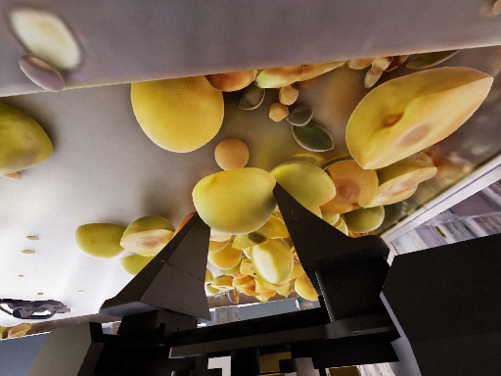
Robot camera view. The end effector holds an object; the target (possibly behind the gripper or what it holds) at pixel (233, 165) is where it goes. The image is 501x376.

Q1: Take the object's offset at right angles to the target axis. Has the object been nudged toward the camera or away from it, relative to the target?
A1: Away from it
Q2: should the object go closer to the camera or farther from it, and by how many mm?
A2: closer to the camera, 3.4 mm
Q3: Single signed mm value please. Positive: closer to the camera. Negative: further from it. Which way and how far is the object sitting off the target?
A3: -3.4
